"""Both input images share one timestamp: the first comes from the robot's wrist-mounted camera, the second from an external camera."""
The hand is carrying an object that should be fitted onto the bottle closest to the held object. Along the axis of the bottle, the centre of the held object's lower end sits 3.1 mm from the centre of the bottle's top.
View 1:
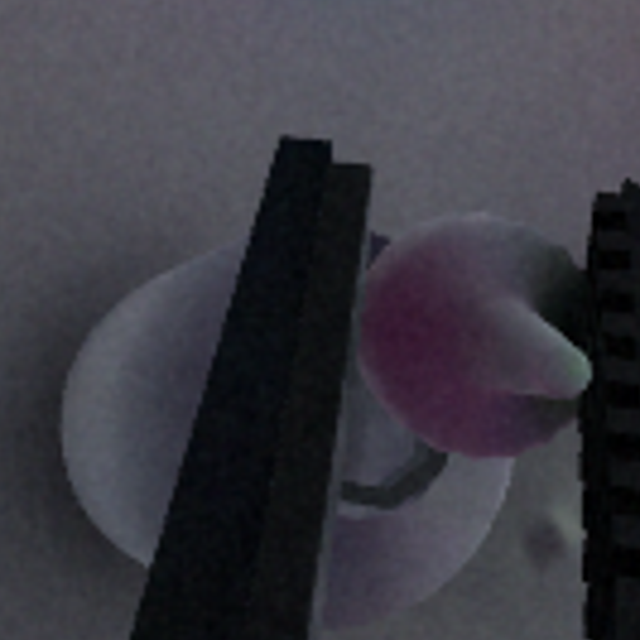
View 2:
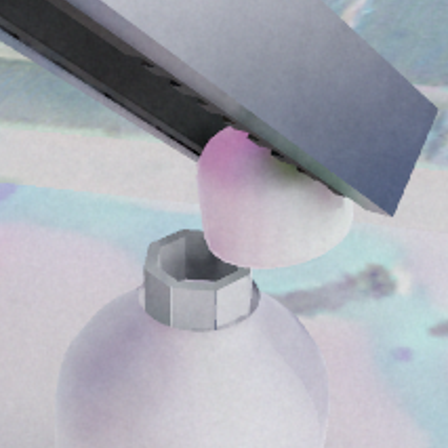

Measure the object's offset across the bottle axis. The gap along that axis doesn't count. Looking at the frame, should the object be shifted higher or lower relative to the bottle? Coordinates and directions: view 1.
Lower
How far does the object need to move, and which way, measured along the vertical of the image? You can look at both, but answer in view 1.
7 mm toward the bottom
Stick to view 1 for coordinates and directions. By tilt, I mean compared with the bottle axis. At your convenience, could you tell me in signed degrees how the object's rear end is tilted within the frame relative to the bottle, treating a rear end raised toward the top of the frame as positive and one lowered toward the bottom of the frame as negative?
-8°
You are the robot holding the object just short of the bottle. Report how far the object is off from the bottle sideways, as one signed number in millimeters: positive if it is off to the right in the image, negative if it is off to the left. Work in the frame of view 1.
+6 mm
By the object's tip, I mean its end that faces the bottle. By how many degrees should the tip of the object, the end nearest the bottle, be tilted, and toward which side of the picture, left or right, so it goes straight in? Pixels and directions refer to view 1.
5° to the left
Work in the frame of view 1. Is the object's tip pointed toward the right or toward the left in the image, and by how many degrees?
Toward the right, 5°
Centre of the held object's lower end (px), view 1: (462, 327)
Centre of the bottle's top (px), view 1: (372, 420)
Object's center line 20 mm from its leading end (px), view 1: (509, 348)
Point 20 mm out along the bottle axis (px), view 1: (428, 414)
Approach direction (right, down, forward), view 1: [-0.18, 0.26, 0.95]
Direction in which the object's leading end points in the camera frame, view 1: [-0.10, 0.14, 0.99]
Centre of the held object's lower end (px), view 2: (278, 231)
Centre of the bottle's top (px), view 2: (198, 258)
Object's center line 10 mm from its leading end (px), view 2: (268, 156)
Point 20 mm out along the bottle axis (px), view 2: (199, 100)
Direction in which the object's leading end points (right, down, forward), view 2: [0.17, 0.83, 0.53]
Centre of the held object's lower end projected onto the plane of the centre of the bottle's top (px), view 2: (277, 254)
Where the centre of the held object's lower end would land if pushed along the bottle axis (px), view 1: (452, 329)
